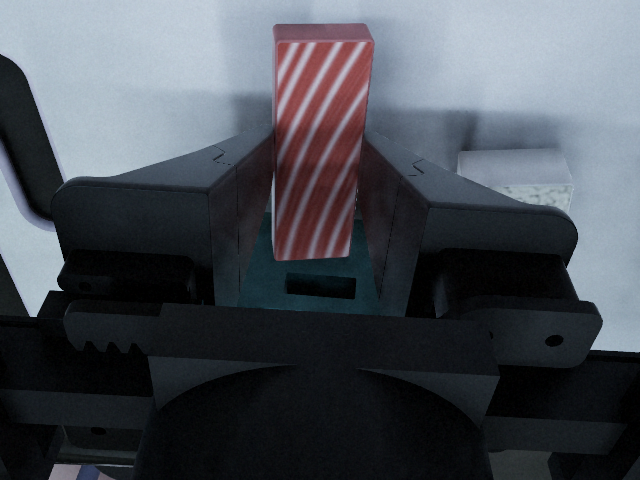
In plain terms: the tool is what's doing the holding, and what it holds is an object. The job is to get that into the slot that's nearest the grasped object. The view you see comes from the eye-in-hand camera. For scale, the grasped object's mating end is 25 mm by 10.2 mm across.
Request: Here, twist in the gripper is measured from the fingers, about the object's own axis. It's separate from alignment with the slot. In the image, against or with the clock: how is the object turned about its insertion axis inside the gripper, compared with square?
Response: against the clock
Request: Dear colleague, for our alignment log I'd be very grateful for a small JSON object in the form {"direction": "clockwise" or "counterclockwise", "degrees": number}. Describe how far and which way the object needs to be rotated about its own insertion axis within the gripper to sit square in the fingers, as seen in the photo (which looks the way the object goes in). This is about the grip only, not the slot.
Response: {"direction": "clockwise", "degrees": 9.1}
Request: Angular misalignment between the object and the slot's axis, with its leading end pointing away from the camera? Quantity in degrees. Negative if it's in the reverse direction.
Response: 0.9
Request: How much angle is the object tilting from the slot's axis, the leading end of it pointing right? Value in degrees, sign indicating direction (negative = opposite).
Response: -1.1
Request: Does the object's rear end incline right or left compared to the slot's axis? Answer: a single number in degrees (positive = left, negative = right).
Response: -1.1
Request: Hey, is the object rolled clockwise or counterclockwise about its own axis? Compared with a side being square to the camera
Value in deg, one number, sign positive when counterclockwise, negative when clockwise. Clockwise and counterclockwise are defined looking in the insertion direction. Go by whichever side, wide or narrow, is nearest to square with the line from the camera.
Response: 9.5
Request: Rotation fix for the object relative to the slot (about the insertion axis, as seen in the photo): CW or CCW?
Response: CW
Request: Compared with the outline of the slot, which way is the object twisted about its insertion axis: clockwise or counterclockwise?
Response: It's twisted counterclockwise.
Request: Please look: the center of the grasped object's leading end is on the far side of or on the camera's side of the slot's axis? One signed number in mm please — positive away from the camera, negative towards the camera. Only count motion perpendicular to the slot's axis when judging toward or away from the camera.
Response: -5.5
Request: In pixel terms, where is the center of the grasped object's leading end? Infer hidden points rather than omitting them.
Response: [310, 249]
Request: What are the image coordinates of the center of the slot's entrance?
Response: [320, 285]
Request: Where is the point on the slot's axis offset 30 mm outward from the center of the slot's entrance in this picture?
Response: [323, 221]
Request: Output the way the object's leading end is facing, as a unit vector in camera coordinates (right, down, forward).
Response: [-0.05, 0.74, 0.67]
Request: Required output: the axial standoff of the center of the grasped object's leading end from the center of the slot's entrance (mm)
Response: 22.5
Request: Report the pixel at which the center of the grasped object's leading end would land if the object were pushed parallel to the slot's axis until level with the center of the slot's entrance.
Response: [309, 296]
